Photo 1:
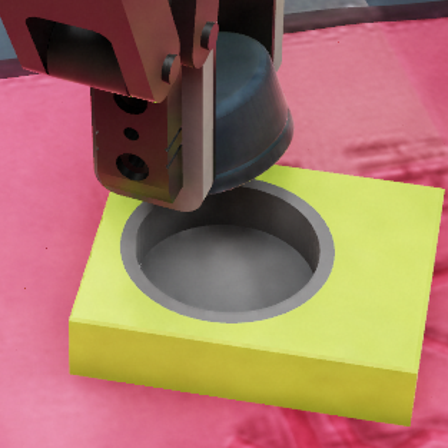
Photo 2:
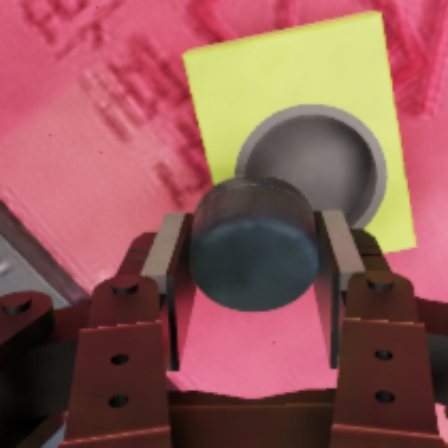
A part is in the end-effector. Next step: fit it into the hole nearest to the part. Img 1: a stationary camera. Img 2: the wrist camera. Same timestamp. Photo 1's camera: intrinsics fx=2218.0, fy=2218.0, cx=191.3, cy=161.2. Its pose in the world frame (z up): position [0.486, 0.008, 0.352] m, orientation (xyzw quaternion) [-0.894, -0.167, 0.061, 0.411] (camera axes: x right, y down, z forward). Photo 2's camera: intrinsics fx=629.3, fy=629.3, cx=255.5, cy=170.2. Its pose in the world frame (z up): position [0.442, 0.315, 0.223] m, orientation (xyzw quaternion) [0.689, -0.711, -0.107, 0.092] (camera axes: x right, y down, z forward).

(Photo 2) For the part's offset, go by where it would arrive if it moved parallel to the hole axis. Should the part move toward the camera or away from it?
toward

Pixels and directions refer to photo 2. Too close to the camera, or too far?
Too far.

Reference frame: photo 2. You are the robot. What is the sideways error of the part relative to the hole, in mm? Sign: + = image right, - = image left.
-15.8 mm

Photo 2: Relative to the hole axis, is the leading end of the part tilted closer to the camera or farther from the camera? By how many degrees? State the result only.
19° closer

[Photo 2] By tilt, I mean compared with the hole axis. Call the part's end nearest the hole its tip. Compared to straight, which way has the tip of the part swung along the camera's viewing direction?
Toward the camera
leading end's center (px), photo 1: (216, 147)
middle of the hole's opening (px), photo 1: (227, 246)
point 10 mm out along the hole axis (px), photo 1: (229, 208)
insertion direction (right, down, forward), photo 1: [-0.03, 0.75, 0.66]
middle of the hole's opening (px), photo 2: (310, 179)
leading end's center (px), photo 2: (253, 223)
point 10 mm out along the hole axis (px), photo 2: (313, 190)
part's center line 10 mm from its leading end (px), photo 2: (254, 249)
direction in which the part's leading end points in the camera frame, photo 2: [-0.01, -0.57, 0.82]
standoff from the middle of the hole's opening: 10.3 mm
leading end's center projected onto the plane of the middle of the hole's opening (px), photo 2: (254, 209)
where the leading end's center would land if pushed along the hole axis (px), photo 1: (214, 186)

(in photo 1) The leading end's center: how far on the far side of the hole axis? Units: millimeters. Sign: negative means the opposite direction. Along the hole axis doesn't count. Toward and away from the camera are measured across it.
17.2

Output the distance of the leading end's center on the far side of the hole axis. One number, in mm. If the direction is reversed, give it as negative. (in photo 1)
17.2

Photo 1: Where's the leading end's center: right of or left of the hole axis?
left
